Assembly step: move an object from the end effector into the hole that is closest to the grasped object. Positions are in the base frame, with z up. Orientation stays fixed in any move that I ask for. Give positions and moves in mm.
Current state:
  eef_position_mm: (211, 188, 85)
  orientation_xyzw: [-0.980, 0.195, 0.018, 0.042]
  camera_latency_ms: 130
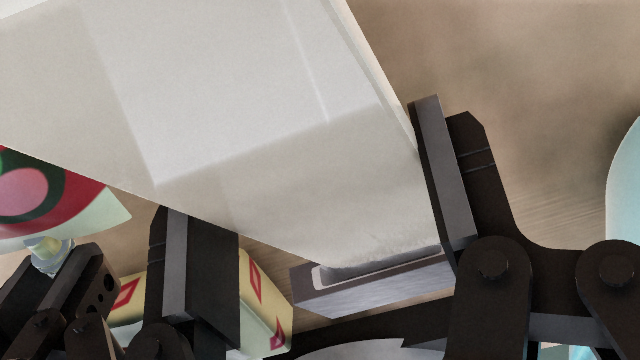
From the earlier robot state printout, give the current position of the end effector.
(211, 188, 85)
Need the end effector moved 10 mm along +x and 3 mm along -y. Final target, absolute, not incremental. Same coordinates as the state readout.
(221, 185, 85)
